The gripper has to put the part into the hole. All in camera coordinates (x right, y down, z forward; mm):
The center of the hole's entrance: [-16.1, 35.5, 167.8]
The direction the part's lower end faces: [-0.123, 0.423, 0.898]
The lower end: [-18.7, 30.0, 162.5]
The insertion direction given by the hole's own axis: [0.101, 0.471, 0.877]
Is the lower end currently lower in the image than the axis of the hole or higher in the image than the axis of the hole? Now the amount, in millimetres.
higher, 2 mm
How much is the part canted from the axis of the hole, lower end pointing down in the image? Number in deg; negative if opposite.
-3
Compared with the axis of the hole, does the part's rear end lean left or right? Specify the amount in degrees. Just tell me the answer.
right, 13°
